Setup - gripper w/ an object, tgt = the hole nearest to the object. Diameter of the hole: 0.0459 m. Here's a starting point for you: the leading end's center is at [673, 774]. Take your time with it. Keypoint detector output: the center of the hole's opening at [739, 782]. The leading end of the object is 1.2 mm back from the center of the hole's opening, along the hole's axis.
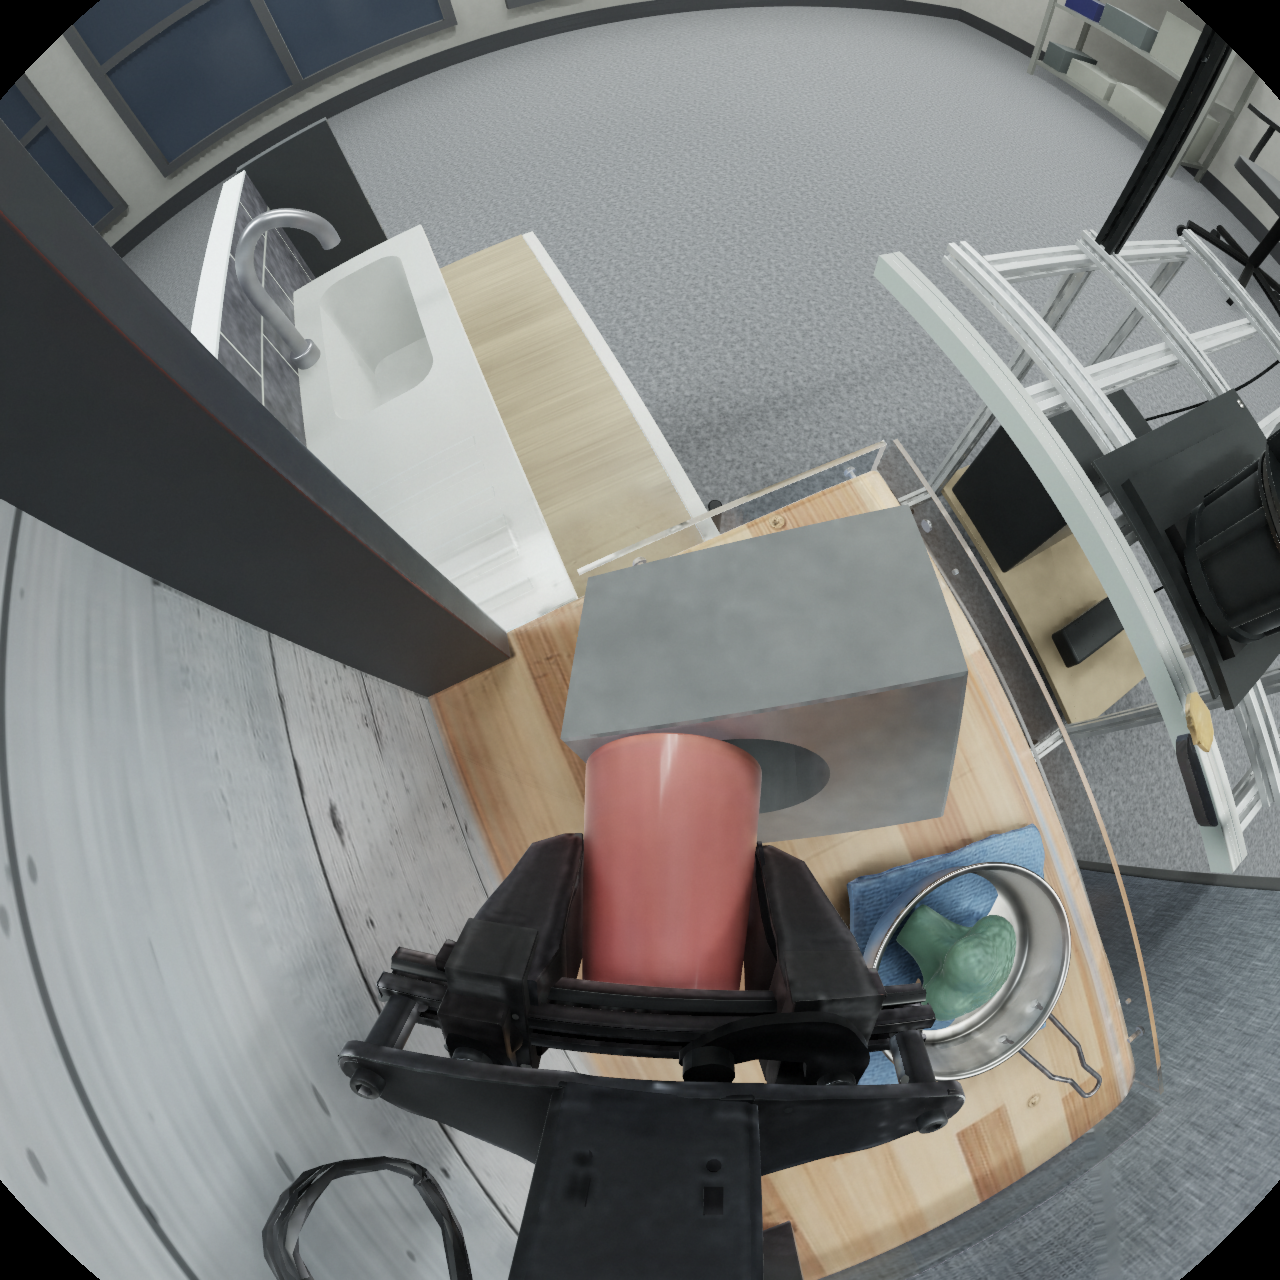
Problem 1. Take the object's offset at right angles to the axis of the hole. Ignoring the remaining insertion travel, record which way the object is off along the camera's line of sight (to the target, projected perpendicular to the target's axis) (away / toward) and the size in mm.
Toward, 6.9 mm
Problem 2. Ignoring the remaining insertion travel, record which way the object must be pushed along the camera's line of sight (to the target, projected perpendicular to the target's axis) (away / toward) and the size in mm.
Away, 6.9 mm
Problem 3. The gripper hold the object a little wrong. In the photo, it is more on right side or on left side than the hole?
Left side
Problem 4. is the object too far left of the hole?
yes
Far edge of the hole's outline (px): [735, 815]
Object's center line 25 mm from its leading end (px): [668, 873]
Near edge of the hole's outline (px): [745, 738]
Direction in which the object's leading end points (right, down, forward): [0.08, -0.78, 0.62]
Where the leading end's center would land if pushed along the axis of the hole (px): [673, 770]
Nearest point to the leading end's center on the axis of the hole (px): [739, 786]
